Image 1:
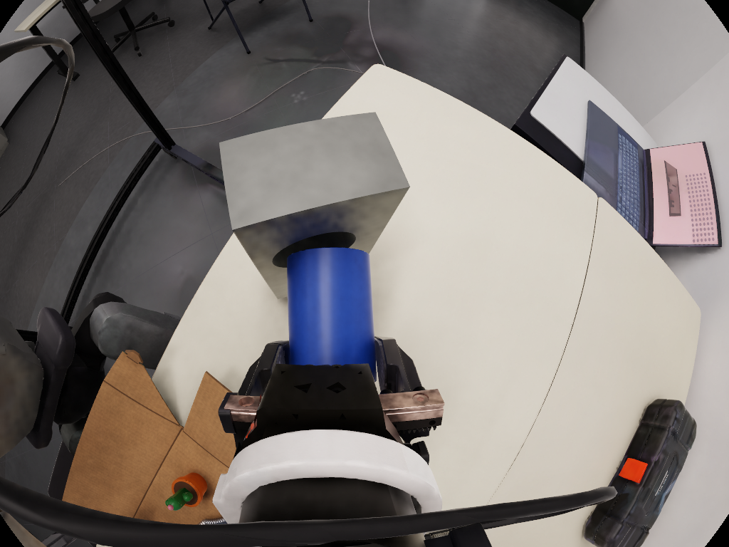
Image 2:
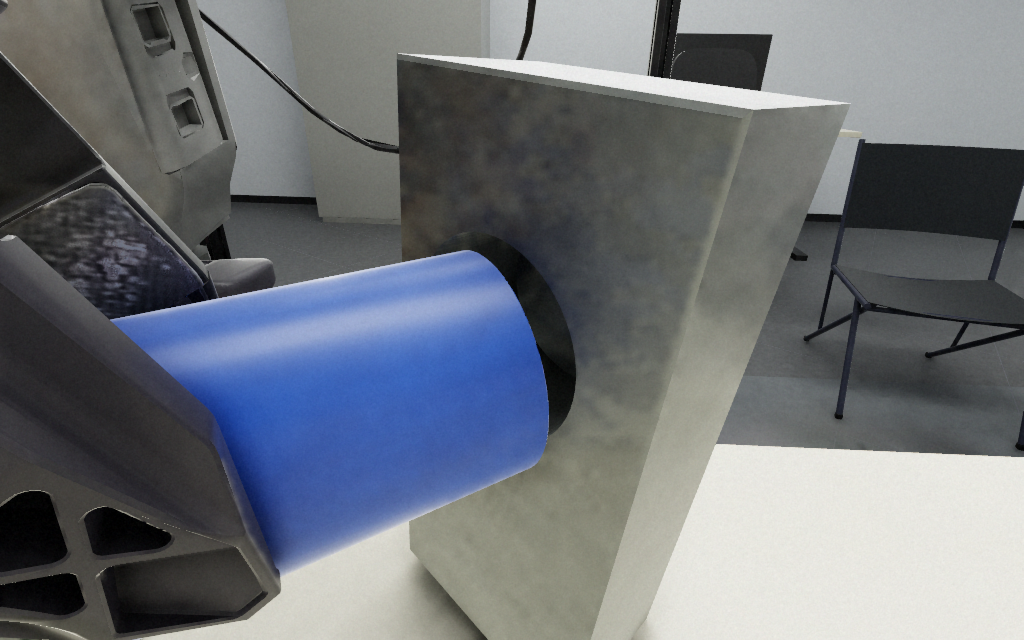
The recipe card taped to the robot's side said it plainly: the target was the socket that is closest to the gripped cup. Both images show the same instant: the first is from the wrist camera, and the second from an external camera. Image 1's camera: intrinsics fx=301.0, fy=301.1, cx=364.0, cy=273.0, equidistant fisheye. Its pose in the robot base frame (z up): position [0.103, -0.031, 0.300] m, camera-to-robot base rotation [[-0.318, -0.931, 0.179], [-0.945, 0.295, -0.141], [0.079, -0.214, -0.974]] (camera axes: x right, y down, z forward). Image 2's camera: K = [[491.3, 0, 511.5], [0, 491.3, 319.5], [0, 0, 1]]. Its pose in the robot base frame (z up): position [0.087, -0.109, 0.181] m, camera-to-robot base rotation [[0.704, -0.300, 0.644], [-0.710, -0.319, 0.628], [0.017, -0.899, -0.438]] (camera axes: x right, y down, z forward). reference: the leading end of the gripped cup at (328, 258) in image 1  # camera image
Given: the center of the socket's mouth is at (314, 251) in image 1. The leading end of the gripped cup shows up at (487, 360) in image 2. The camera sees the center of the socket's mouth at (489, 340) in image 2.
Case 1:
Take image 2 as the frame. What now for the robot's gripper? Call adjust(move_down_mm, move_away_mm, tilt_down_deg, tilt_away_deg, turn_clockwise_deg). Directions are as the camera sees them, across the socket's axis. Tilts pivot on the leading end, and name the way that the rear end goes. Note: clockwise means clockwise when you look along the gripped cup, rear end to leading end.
adjust(-4.0, 5.6, 7, -14, 0)
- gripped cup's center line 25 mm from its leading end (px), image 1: (329, 299)
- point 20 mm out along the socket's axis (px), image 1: (323, 282)
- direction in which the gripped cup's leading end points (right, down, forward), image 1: [-0.06, -0.98, 0.17]
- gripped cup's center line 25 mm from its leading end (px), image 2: (378, 394)
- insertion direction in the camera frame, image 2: [0.70, -0.30, 0.64]
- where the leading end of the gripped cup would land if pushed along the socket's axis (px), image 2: (508, 350)
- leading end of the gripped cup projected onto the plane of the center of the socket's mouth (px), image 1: (325, 247)
